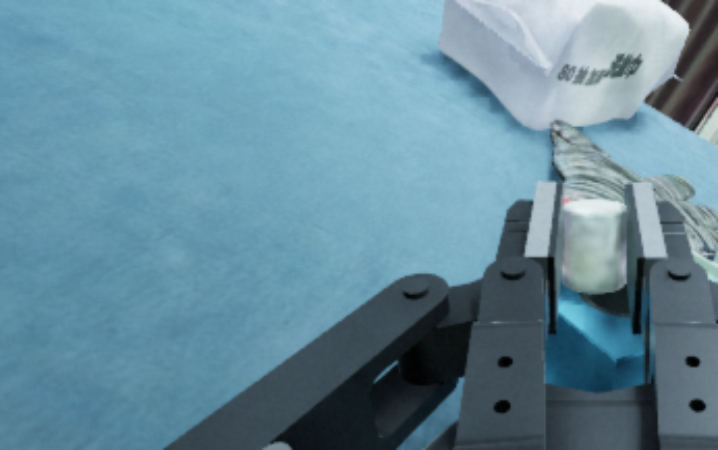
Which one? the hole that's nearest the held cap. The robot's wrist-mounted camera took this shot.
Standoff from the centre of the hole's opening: 3 mm
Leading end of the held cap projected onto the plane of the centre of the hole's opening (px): (592, 292)
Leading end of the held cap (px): (593, 283)

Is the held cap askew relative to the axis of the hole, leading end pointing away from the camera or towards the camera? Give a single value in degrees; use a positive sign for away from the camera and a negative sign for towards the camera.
-5

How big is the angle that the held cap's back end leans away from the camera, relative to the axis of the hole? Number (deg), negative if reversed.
5
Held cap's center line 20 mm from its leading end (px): (595, 211)

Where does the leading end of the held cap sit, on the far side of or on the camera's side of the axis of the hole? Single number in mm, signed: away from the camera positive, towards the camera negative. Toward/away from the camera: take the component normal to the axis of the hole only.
-1

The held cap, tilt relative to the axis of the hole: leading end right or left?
Right

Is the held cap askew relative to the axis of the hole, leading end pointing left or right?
Right
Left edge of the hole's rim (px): (586, 290)
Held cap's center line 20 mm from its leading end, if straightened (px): (606, 214)
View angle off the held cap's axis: 71 degrees
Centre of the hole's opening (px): (619, 297)
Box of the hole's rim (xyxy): [586, 281, 652, 313]
